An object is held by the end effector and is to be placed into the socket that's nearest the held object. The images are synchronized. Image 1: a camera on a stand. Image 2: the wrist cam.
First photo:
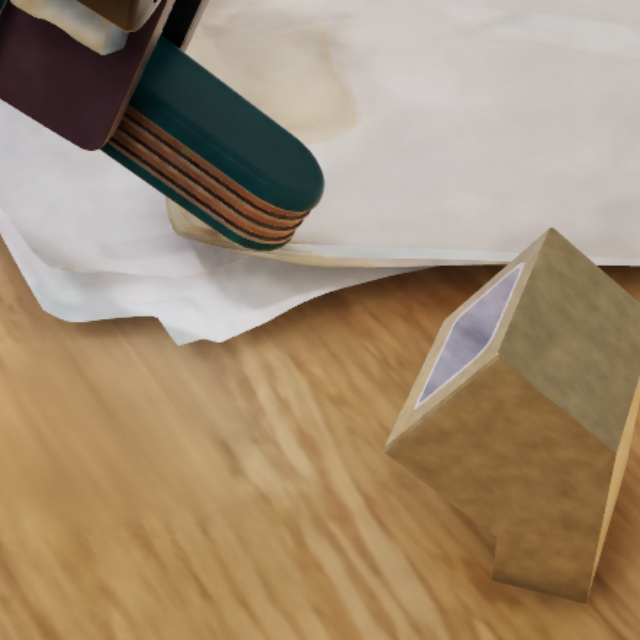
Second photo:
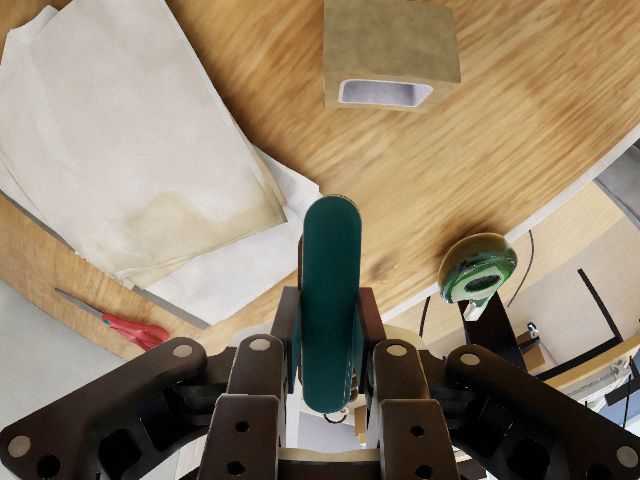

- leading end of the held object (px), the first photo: (306, 218)
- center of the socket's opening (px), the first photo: (471, 332)
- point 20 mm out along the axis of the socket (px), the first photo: (382, 259)
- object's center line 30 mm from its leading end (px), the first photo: (162, 114)
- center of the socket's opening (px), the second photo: (383, 93)
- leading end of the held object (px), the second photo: (334, 194)
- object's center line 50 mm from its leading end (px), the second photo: (330, 326)
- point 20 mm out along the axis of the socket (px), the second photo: (384, 155)
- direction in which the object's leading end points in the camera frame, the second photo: [0.01, -0.98, -0.19]
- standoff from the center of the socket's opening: 32 mm
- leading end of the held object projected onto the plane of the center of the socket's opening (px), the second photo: (335, 106)
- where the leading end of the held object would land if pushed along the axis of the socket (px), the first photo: (442, 328)
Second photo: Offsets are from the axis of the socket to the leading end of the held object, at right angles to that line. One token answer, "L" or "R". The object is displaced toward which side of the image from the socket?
L
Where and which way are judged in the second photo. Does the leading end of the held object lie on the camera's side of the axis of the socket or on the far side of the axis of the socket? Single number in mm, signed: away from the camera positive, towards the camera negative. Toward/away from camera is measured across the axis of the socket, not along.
14
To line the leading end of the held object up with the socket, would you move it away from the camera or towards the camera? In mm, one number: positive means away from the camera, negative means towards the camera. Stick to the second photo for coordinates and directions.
-14
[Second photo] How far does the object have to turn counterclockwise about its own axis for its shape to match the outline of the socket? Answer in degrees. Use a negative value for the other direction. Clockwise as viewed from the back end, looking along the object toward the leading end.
-5
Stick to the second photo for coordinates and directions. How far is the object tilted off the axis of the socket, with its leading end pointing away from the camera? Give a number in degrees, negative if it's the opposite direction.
-4
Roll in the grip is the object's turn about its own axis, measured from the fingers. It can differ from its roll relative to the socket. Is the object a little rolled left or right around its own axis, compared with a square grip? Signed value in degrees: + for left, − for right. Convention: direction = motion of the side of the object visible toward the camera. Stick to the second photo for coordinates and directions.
5
